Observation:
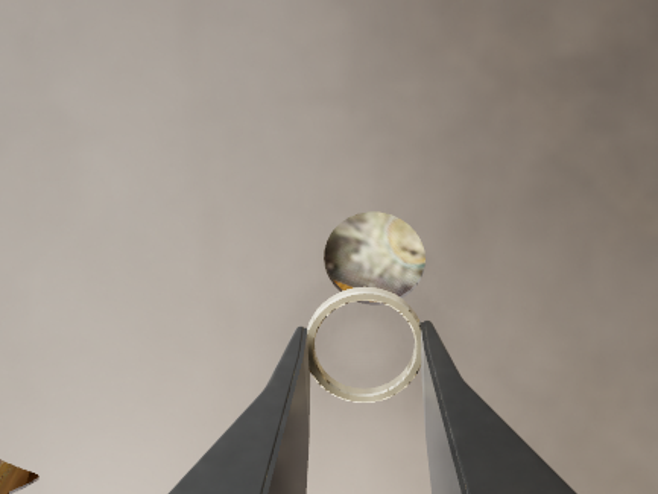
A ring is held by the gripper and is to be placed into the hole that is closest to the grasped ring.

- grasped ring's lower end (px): (364, 342)
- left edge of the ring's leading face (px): (305, 333)
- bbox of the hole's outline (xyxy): [323, 211, 425, 304]
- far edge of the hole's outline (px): (366, 304)
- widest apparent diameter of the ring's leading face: 119 px
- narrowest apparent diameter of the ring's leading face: 109 px
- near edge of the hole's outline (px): (383, 212)
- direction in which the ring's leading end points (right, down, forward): [-0.06, -0.20, 0.98]
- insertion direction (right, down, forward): [0.04, -0.29, 0.96]
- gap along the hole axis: 37 mm
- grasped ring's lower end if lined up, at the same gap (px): (362, 320)
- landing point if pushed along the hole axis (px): (376, 278)
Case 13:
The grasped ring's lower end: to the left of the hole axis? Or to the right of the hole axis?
right
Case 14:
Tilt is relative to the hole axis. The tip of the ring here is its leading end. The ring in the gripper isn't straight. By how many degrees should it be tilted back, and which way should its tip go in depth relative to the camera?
6°, tip toward the camera
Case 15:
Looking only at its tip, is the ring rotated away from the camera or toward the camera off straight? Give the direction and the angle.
Away from the camera, 6°
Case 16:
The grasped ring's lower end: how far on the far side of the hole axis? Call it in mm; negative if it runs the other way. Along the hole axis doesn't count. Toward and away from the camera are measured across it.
6
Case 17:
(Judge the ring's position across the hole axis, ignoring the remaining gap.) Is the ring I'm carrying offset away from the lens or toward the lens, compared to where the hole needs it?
It's offset away from the lens.
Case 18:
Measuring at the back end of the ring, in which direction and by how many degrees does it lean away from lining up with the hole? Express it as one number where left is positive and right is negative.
-4°
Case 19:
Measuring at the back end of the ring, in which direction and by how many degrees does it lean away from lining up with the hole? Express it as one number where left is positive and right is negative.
-4°
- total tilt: 7°
